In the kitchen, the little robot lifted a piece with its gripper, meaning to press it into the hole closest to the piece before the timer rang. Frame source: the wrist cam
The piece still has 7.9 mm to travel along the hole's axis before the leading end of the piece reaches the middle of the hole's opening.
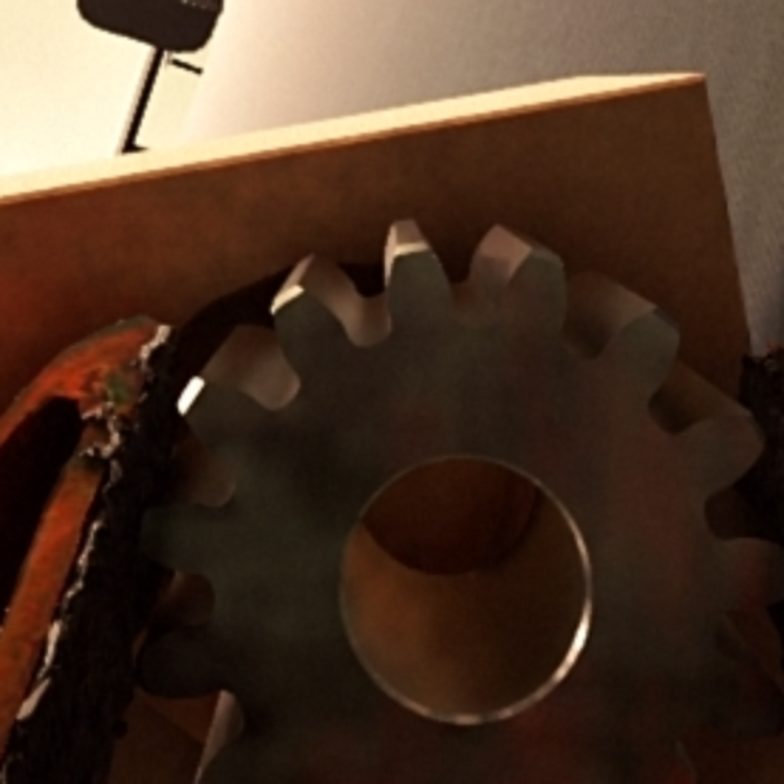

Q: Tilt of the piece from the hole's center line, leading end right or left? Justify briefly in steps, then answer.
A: Leading end at (443, 477)
20 mm back along its center line: (459, 559)
If it were straight, that would be at (531, 569)
The difference has a component of 68.8 px left
At about 14.25 px/mm, that's 68.8 / 14.25 = 4.8 mm
Its rear end leans asin(4.8 / 20) = 14° that way, so its leading end points right
So: right

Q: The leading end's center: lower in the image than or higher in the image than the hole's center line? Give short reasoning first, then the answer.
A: Leading end at (443, 477), hole at (337, 510)
Gap along the axis ≈ 7.9 mm
Pushed straight in, it lands at (418, 450)
Its miss has a component of 54.6 px up in the image
Scale that way ≈ 11.72 px/mm
Offset = 54.6 / 11.72 = 4.7 mm
So: higher

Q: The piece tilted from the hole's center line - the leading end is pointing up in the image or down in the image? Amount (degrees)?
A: down, 2°
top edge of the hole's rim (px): (338, 260)
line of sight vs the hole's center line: 22°
